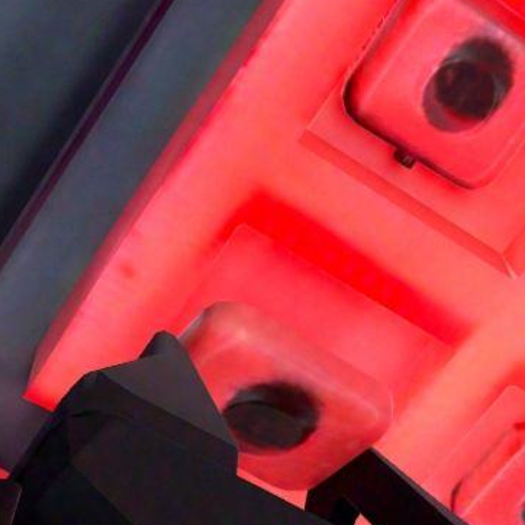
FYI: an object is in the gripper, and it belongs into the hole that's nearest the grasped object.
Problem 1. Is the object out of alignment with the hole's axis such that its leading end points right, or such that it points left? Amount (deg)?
Right, 13.5°
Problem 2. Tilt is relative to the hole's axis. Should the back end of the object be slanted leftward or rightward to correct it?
It should be slanted rightward.
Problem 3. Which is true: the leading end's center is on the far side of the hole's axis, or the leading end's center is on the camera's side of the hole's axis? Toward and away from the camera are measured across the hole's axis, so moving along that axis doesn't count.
Camera's side
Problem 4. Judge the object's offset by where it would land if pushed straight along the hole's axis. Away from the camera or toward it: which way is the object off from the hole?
toward
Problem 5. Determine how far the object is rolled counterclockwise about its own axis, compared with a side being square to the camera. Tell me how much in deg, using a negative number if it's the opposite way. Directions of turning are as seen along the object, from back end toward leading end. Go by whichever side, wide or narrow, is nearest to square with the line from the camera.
-25.9
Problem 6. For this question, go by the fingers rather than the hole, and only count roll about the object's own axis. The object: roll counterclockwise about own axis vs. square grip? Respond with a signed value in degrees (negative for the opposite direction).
-1.2
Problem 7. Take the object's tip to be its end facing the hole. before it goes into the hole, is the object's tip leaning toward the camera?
yes
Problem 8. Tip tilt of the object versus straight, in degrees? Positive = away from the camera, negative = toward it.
-16.3°
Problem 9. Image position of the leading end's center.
[267, 386]
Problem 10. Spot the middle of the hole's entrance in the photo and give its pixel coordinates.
[294, 364]
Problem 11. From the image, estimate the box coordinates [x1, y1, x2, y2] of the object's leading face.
[132, 284, 408, 472]
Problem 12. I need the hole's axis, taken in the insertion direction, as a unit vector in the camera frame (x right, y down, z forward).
[-0.07, -0.42, 0.91]
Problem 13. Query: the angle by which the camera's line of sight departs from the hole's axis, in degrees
31.1°
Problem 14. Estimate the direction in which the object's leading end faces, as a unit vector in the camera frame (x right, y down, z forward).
[0.14, -0.66, 0.74]
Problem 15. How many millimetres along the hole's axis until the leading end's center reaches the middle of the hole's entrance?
39.3 mm
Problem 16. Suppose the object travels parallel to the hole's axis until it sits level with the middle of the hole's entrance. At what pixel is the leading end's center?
[259, 293]
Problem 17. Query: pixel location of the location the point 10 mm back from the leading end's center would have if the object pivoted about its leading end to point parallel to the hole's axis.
[269, 415]
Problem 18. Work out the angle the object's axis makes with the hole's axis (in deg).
21.0°
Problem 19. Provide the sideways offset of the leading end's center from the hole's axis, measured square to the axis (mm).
20.6 mm
